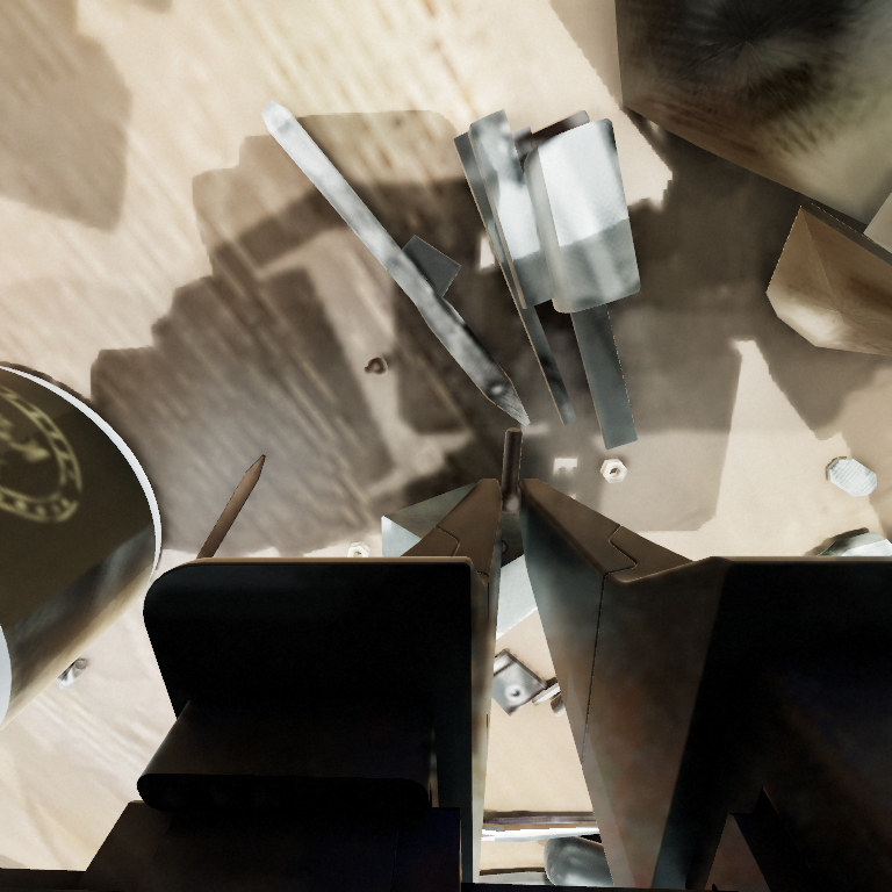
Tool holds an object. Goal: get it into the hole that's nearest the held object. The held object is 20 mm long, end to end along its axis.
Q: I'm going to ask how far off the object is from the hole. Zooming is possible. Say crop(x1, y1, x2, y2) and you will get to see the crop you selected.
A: crop(410, 400, 590, 580)
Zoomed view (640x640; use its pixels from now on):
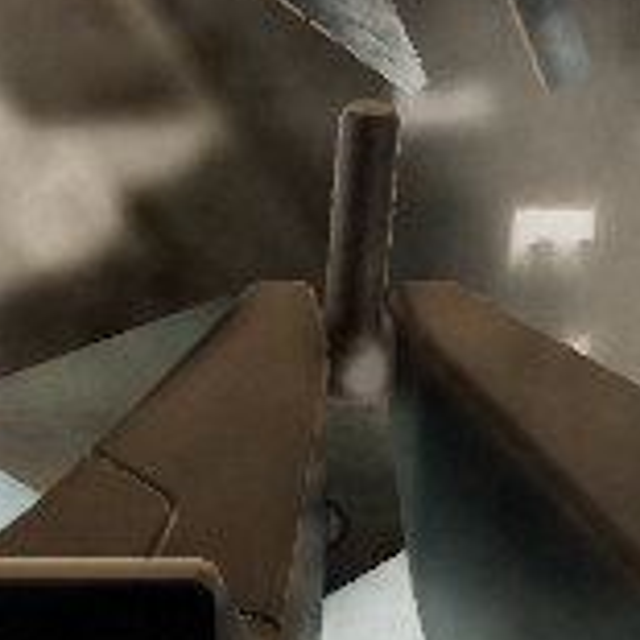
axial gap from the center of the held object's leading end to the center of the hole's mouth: 8.9 mm
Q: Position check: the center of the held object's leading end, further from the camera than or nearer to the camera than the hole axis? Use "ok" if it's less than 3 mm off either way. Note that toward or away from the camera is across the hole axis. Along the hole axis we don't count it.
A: further
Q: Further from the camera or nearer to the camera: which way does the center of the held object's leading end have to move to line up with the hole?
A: nearer
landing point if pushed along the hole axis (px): (338, 498)
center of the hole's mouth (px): (283, 520)
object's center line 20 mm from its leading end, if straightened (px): (371, 106)
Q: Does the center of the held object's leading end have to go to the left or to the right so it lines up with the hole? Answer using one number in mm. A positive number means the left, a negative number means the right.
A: 3.7
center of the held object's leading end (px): (347, 384)
